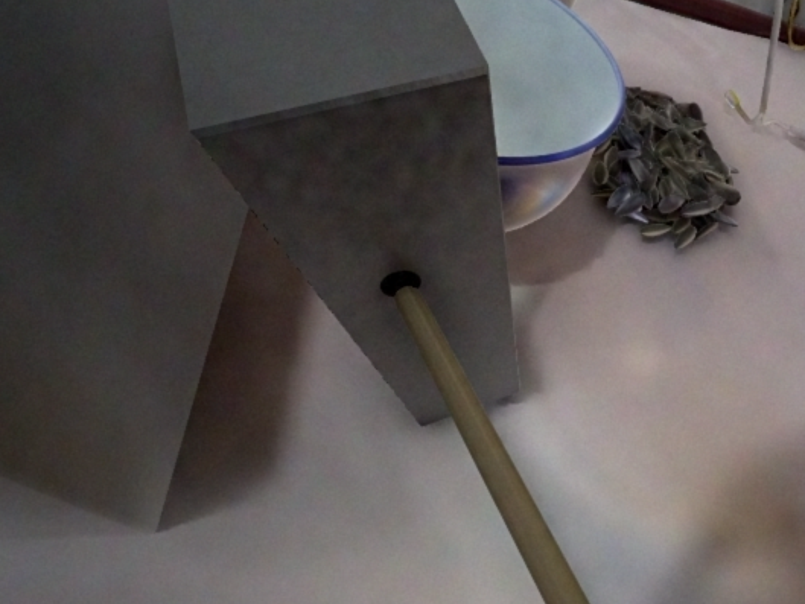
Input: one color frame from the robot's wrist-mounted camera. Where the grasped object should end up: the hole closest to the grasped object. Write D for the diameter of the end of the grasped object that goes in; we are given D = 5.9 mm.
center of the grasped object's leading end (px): [404, 292]
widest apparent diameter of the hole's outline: 38 px
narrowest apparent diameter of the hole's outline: 23 px
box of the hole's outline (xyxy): [382, 271, 419, 295]
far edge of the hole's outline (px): [404, 294]
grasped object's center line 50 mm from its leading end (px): [518, 508]
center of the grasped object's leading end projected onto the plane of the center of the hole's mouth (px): [402, 285]
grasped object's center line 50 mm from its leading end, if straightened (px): [482, 523]
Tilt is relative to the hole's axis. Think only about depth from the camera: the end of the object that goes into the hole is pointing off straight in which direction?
Toward the camera
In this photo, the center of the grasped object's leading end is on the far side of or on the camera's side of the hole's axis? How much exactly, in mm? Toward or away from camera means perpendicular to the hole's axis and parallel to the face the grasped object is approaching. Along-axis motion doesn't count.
far side, 0.6 mm
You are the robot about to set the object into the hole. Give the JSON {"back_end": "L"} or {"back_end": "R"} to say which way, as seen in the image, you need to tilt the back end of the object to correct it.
{"back_end": "L"}
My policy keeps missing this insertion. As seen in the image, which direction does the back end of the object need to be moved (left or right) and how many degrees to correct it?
Left, 8 degrees
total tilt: 8 deg
